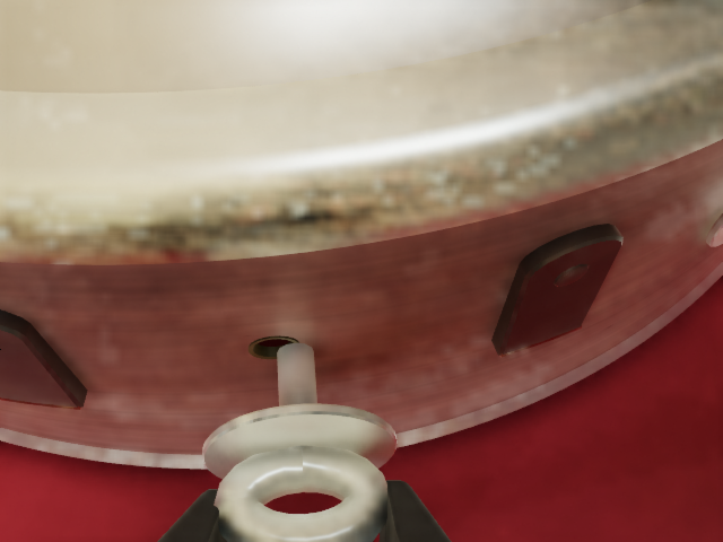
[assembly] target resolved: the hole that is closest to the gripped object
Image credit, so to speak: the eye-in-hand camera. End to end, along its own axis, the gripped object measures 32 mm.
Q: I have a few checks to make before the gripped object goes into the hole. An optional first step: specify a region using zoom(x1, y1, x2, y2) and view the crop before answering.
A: zoom(170, 272, 440, 542)
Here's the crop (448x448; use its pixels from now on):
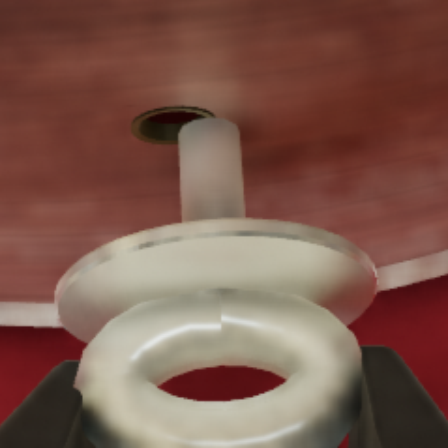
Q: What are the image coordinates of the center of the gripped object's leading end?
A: [209, 132]
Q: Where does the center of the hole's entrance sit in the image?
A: [174, 127]
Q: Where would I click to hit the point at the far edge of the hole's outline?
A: [175, 141]
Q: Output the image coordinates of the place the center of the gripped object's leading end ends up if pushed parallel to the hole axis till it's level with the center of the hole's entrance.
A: [208, 126]
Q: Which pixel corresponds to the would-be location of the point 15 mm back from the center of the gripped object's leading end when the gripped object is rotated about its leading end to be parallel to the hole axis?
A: [220, 292]
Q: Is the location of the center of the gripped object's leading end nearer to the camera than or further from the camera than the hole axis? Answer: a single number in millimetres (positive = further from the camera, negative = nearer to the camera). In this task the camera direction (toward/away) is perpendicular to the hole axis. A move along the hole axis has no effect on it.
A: 0.4
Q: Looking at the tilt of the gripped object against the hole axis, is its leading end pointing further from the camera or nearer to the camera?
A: further
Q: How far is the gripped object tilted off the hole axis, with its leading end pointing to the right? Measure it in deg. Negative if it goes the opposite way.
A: 1
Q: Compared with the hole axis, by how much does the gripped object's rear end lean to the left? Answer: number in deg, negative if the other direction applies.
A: 1
